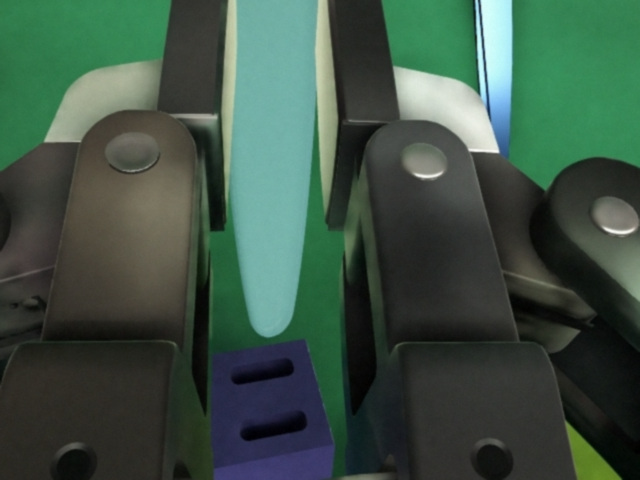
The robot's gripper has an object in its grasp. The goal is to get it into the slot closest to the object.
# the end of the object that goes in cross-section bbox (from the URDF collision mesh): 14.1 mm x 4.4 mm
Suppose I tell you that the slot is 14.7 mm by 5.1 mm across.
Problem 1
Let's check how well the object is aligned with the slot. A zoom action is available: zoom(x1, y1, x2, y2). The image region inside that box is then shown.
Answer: zoom(90, 70, 460, 440)
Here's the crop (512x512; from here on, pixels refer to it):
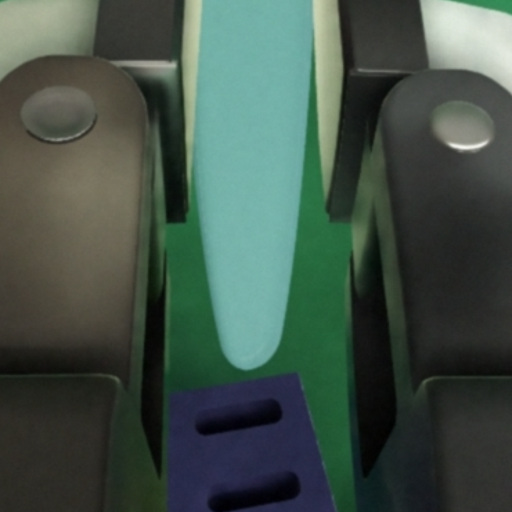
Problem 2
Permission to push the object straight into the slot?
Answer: No. Swing the object's rear end 11° closer to the camera, pivoting on its leading end. Twist it 14° clockwise, as seen from its rear end. Move the object 2.3 mm left. Then slide it straight in.
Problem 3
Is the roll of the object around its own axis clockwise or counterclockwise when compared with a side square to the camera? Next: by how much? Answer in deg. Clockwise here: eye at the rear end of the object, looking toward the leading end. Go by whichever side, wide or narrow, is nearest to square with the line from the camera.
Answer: counterclockwise, 24°
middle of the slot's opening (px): (238, 416)
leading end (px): (251, 365)
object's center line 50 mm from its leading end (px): (249, 65)
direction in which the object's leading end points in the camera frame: [-0.04, 0.84, 0.55]
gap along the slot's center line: 13.5 mm
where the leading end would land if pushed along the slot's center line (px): (252, 415)
